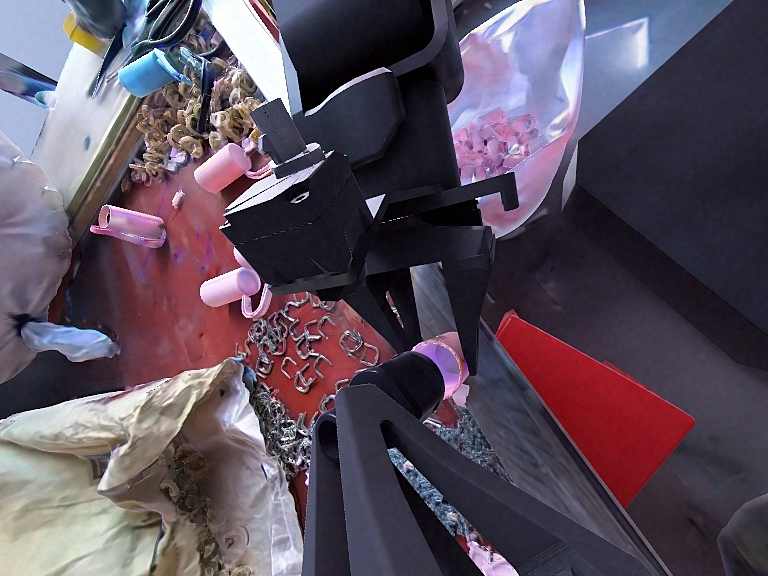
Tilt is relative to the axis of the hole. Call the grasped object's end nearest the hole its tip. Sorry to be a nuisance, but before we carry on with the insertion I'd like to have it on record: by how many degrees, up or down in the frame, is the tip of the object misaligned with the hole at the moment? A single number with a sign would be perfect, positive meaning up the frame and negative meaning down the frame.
+5°
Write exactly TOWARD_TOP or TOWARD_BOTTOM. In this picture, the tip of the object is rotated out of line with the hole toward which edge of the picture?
TOWARD_TOP
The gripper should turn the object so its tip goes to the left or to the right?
So the tip goes to the left.
